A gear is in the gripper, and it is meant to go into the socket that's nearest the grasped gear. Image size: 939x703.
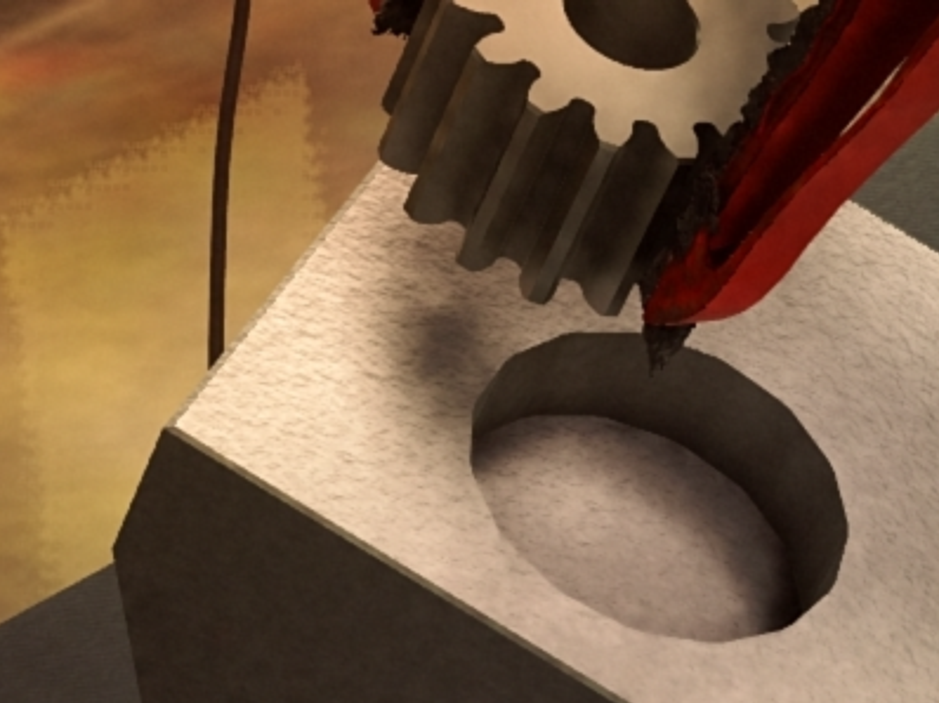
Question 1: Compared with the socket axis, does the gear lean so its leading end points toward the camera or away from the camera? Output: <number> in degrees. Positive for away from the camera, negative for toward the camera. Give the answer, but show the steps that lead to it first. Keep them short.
Leading end at [557, 175]
20 mm back along its center line: [616, 50]
If it were straight, that would be at [617, 51]
The difference has a component of 0.7 px away from the camera
At about 6.06 px/mm, that's 0.7 / 6.06 = 0.1 mm
Its back end leans asin(0.1 / 20) = 0° that way
So: 0

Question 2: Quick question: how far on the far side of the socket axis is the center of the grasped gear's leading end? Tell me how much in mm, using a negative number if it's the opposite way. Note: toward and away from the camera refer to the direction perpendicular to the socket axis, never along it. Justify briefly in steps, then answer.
Leading end at [557, 175], socket at [660, 483]
Gap along the axis ≈ 25.4 mm
Pushed straight in, it lands at [486, 324]
Its miss has a component of 63.1 px away from the camera
Scale that way ≈ 6.15 px/mm
Offset = 63.1 / 6.15 = 10.3 mm
So: 10.3

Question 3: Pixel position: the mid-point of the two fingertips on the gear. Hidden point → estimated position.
[543, 165]

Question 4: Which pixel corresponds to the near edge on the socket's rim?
[597, 614]

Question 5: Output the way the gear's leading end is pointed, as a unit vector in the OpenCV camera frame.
[-0.33, 0.62, 0.71]

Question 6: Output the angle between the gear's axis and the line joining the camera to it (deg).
48 degrees

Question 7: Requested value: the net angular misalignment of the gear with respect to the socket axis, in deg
0 degrees
